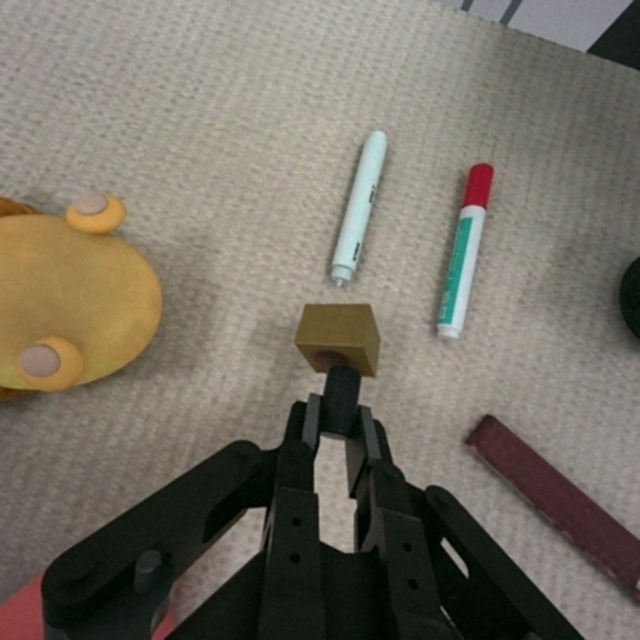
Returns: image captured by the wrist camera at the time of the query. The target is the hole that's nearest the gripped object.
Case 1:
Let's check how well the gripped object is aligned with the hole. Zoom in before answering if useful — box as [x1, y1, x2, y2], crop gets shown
[280, 330, 410, 460]
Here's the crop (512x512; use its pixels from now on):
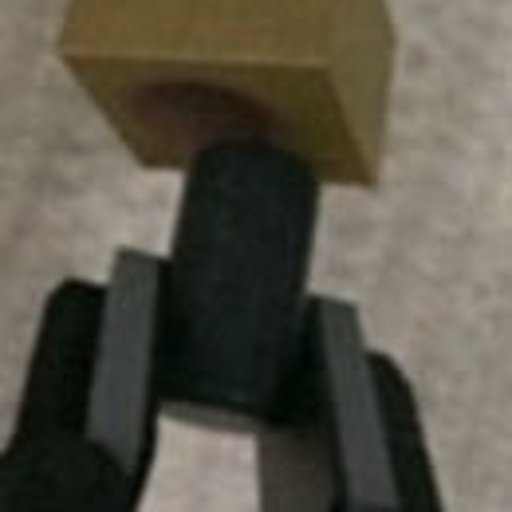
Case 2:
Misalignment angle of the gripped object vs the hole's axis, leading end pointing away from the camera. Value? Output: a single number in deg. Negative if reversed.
-0.5
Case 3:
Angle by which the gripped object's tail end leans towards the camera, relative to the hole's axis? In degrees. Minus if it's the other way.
-0.5
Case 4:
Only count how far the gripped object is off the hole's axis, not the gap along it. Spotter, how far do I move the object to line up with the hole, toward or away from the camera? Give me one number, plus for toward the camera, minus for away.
+4.8 mm
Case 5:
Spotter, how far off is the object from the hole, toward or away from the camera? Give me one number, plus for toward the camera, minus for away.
-4.8 mm
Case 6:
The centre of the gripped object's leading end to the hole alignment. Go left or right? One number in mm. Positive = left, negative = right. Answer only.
7.7
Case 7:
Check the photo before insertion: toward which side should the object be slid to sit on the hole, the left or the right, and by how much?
The left, 7.7 mm
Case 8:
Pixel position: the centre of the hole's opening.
(203, 115)
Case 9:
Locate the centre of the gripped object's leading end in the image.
(255, 166)
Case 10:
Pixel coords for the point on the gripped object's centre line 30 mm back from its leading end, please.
(214, 405)
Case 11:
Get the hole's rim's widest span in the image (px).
145 px
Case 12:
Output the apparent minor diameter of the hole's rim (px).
59 px
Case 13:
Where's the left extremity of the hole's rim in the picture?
(132, 100)
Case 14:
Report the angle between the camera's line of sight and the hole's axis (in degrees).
66.2°
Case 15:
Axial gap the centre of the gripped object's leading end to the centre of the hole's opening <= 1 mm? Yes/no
No
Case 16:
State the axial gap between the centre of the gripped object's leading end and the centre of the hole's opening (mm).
3.3 mm
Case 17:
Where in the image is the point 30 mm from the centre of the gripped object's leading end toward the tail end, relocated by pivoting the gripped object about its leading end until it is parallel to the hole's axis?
(210, 403)
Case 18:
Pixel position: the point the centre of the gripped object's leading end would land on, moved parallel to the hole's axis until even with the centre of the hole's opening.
(259, 142)
